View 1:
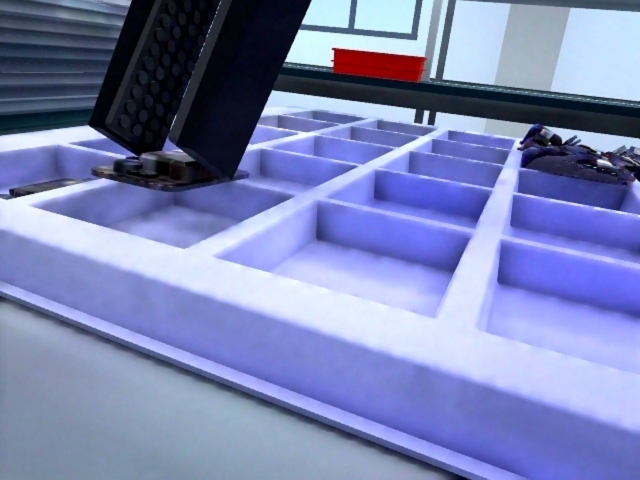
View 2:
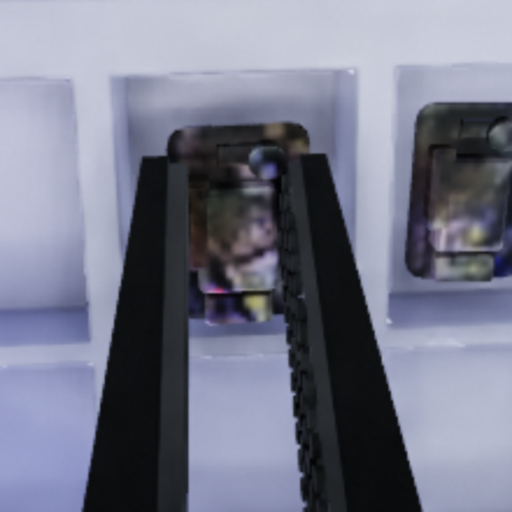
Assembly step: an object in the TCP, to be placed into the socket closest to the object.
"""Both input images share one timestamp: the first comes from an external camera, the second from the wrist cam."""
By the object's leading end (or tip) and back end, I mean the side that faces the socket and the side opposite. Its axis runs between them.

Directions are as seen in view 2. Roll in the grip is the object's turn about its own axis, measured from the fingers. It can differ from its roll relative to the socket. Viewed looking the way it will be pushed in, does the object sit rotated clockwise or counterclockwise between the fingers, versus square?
counterclockwise
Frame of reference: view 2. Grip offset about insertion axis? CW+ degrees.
-1.8°
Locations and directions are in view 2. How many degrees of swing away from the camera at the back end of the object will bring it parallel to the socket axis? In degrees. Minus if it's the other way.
-4.4
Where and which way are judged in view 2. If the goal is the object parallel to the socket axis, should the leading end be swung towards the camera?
No
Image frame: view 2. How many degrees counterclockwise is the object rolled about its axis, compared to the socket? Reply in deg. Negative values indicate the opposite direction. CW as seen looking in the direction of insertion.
0.9
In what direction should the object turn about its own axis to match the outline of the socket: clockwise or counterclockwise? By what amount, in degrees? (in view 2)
Clockwise, 0.9°
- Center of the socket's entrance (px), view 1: [177, 199]
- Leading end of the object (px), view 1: [177, 175]
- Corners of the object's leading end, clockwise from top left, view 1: [83, 173], [182, 162], [254, 176], [170, 193]
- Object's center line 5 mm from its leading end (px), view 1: [178, 157]
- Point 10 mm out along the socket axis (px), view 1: [177, 164]
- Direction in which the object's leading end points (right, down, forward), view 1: [-0.13, 0.95, 0.28]
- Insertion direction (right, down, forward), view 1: [-0.10, 0.93, 0.34]
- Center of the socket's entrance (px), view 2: [237, 209]
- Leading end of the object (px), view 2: [240, 222]
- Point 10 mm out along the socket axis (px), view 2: [241, 227]
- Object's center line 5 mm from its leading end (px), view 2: [242, 234]
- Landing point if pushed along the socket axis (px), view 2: [237, 210]
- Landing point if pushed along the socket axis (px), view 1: [177, 199]
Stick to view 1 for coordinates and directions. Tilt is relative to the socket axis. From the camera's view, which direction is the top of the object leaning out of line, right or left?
Right
